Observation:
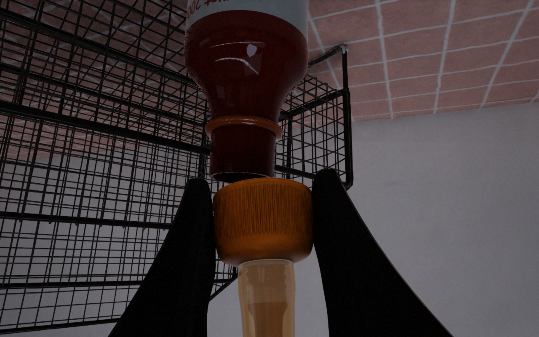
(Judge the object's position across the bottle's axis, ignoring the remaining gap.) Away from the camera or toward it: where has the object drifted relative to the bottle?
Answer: Toward it
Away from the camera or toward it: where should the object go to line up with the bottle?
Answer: Away from it
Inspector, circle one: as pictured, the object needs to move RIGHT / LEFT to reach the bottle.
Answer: Left
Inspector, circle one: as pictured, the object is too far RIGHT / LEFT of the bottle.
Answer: Right
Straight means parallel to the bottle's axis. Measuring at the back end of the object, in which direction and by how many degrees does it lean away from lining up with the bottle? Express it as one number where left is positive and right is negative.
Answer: -4.5°
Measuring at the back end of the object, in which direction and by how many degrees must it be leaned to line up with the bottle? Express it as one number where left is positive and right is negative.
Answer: +4.5°
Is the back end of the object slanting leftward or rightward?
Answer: It slants rightward.
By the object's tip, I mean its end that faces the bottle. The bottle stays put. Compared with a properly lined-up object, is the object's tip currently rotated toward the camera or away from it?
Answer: The tip is rotated 13.1° away from the camera.
